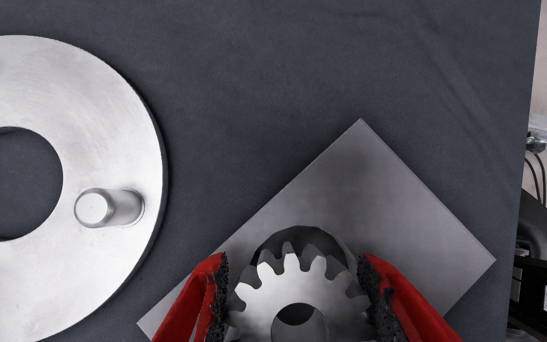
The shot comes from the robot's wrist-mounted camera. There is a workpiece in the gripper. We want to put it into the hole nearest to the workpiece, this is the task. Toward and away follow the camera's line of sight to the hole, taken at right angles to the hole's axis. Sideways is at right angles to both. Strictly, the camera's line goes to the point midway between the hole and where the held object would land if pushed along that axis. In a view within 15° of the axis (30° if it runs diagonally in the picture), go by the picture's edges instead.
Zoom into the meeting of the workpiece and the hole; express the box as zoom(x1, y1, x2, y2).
zoom(190, 92, 440, 342)
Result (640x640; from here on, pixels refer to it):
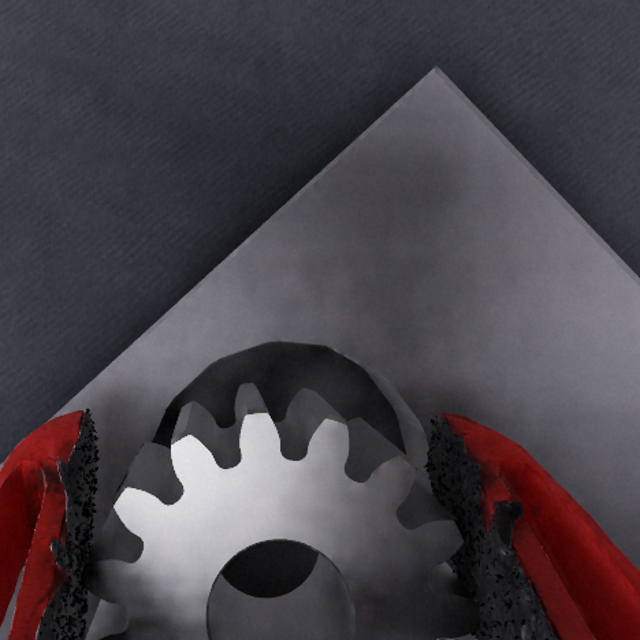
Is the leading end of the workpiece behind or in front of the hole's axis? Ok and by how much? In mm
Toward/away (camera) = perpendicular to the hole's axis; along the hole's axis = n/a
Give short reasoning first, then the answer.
Leading end at (265, 539), hole at (290, 491)
Gap along the axis ≈ 10.1 mm
Pushed straight in, it lands at (258, 517)
Its miss has a component of 10.4 px away from the viewer
Scale that way ≈ 6.83 px/mm
Offset = 10.4 / 6.83 = 1.5 mm
Final answer: Behind, 1.5 mm
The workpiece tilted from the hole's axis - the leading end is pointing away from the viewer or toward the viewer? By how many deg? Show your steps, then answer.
If it were straight, the workpiece would be seen about 18° from end-on
It's seen about 17° from end-on
Its rear end leans 18 - 17 = 1° toward the viewer, so its leading end points away from the viewer
Final answer: Away, 1 degree
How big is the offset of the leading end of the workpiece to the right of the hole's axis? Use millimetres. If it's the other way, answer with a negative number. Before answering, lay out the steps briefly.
Leading end at (265, 539), hole at (290, 491)
Gap along the axis ≈ 10.1 mm
Pushed straight in, it lands at (258, 517)
Its miss has a component of 39.8 px to the left
Scale that way ≈ 6.63 px/mm
Offset = 39.8 / 6.63 = 6.0 mm
Final answer: -6.0
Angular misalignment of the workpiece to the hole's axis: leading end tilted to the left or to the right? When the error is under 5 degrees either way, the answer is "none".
none
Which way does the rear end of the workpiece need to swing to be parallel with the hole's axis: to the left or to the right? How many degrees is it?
Right, 2 degrees
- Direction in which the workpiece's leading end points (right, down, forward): [0.01, 0.13, 0.99]
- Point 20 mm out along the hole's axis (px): (312, 533)
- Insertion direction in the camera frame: [-0.04, 0.12, 0.99]
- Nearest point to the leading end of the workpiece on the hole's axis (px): (300, 510)
